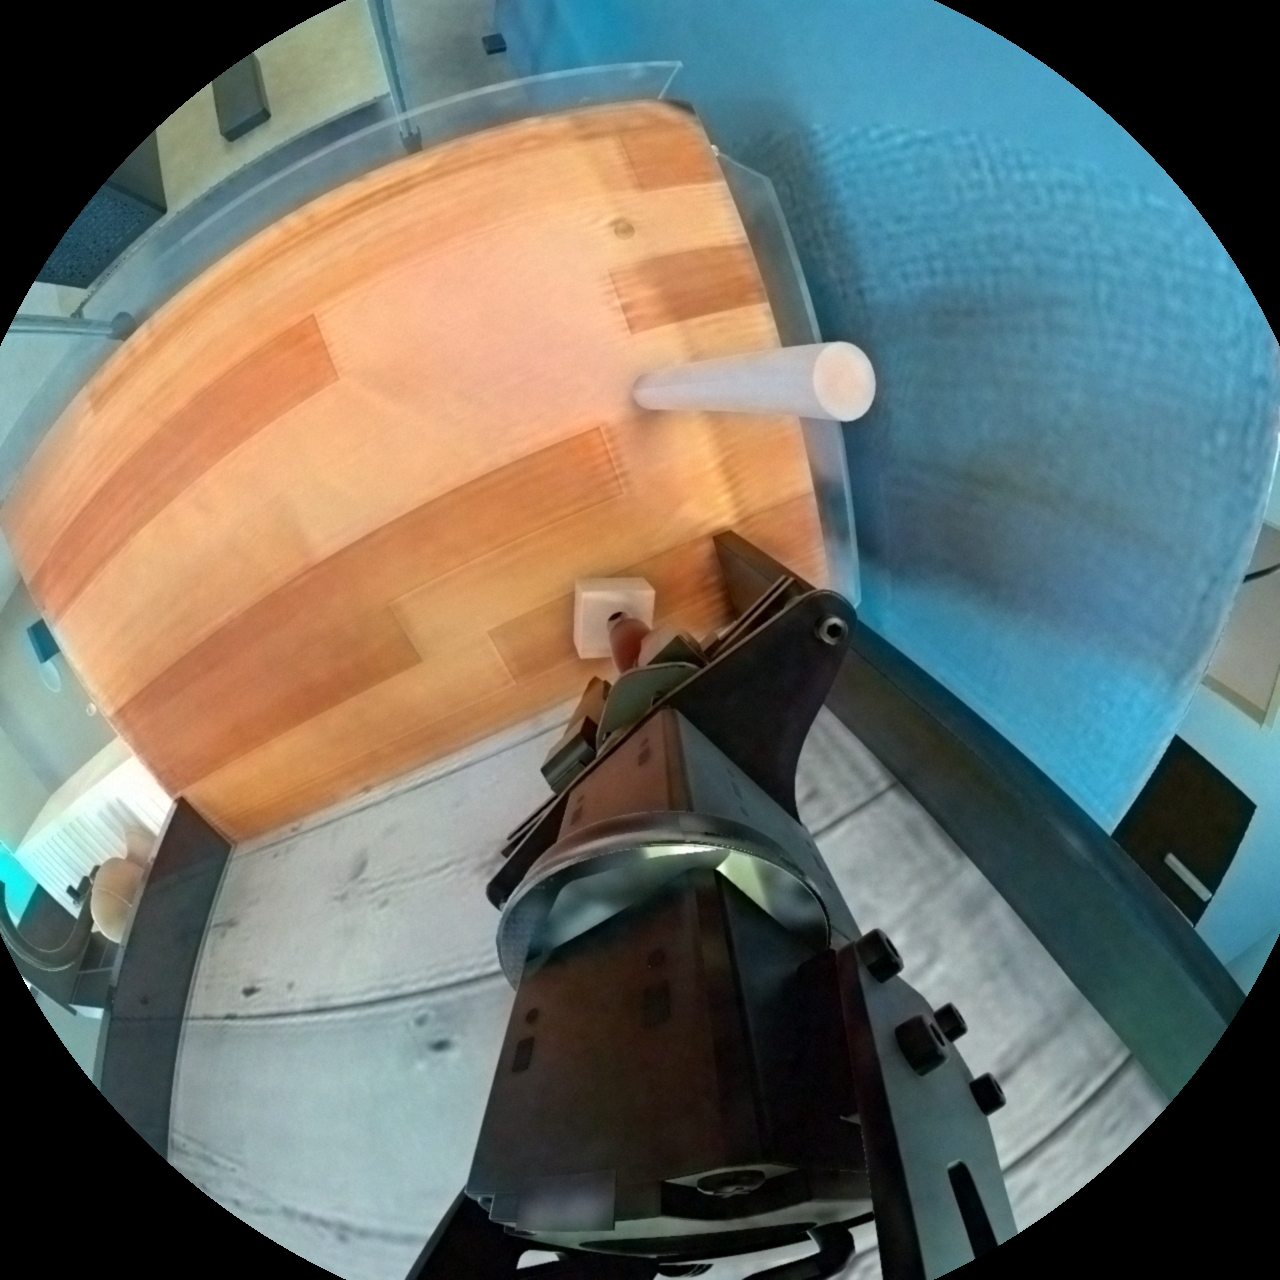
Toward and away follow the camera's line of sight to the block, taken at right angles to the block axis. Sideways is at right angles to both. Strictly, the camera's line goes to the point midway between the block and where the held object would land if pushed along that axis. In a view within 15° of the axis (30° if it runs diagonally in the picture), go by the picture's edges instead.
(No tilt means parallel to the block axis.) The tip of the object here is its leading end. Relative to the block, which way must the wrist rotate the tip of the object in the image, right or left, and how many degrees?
Left, 2.9 degrees
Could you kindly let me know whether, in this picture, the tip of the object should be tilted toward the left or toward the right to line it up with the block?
The tip should be tilted toward the left.
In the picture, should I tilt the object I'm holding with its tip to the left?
Yes
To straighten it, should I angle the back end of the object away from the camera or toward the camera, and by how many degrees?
Away from the camera, 4.4 degrees
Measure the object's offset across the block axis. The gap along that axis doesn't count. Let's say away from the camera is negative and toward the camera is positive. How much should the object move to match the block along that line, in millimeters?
+4.1 mm
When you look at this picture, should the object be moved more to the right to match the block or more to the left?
left
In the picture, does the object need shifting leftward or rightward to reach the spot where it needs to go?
It needs shifting leftward.
